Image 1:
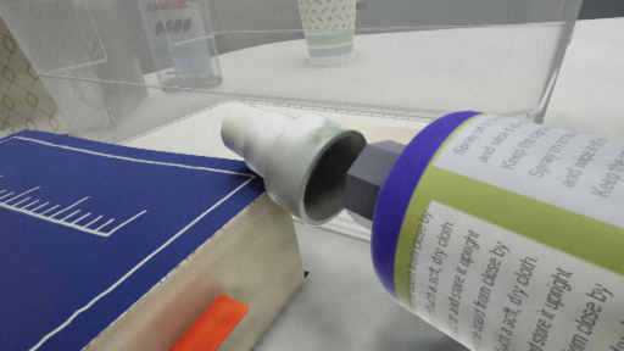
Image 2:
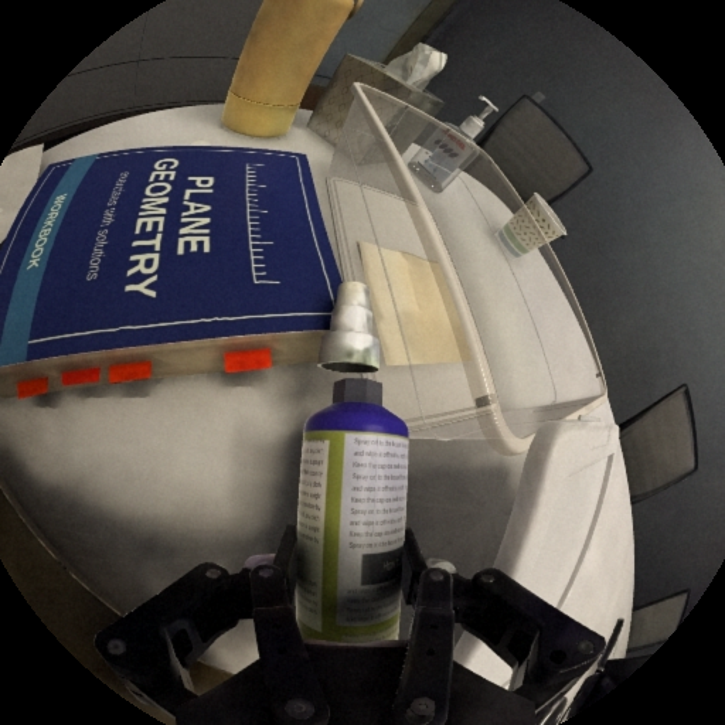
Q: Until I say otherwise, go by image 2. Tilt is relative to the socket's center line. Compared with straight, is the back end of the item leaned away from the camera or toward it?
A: Toward the camera
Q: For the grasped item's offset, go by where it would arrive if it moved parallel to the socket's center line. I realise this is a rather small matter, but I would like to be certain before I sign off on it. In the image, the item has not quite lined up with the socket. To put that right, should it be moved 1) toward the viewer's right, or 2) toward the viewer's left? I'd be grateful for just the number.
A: 2
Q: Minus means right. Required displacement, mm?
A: 6.0 mm
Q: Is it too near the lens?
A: No
